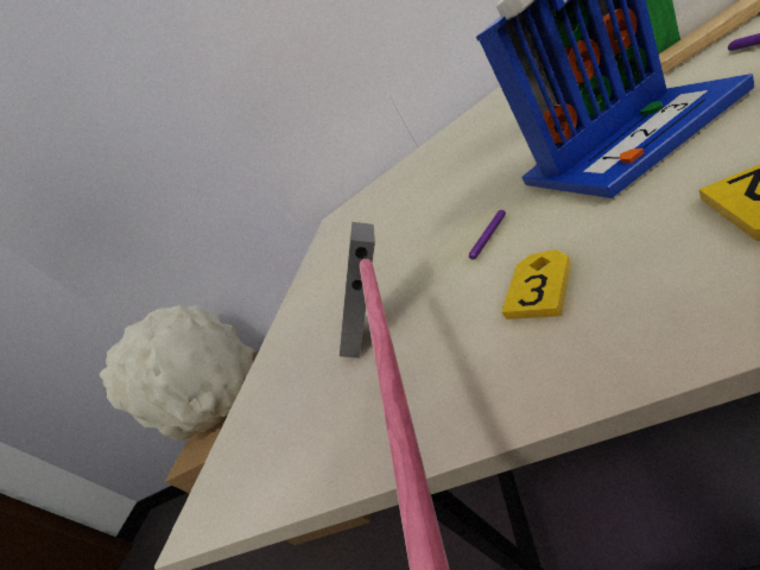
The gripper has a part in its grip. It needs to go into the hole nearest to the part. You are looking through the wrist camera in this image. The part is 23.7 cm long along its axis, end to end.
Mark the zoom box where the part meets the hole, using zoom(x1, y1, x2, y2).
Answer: zoom(310, 210, 430, 330)
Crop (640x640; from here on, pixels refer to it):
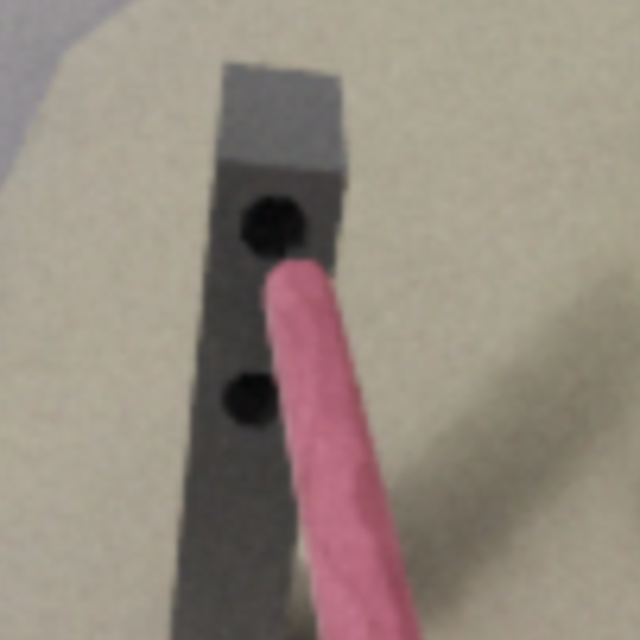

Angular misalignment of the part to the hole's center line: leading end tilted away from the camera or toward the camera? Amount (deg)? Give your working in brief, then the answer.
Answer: If it were straight, the part would be seen about 25° from end-on
It's seen about 25° from end-on
Its back end leans 25 - 25 = 0°
Answer: 0 degrees
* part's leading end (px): [293, 269]
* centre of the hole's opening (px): [274, 228]
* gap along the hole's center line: 14.3 mm
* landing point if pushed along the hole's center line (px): [293, 226]
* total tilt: 5 degrees
